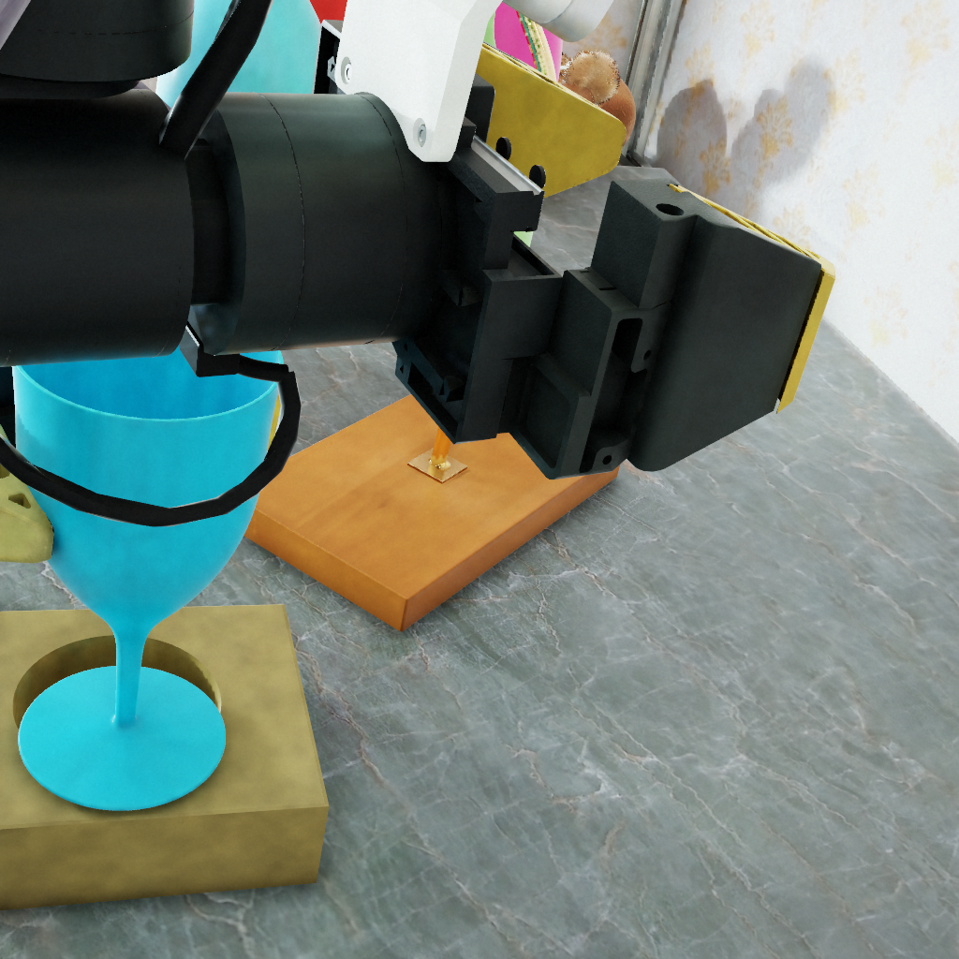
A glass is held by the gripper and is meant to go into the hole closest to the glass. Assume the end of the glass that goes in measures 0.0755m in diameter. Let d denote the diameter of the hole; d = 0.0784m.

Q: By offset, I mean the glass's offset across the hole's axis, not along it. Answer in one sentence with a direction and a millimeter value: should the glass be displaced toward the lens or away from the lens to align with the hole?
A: It should be displaced 21 mm away from the lens.
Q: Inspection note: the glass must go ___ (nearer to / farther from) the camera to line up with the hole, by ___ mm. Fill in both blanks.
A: Farther from, 21 mm
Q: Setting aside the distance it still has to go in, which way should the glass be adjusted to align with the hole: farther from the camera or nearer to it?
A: Farther
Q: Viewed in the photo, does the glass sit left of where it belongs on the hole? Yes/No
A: No
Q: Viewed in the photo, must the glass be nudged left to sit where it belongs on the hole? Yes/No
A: Yes
